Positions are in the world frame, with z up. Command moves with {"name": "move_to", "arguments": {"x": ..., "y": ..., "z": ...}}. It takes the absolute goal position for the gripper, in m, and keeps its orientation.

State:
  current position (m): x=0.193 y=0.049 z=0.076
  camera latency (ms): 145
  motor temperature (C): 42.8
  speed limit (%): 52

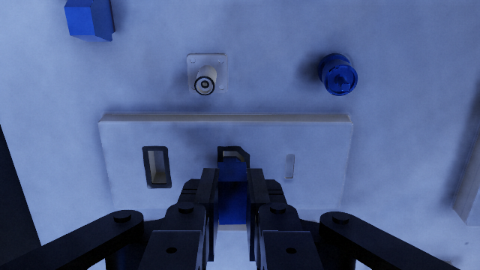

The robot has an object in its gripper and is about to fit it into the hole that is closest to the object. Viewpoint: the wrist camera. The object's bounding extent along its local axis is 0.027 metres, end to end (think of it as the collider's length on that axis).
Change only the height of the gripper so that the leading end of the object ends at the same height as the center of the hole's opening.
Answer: {"name": "move_to", "arguments": {"x": 0.193, "y": 0.049, "z": 0.073}}
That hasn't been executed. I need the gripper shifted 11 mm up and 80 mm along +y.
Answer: {"name": "move_to", "arguments": {"x": 0.193, "y": 0.129, "z": 0.087}}
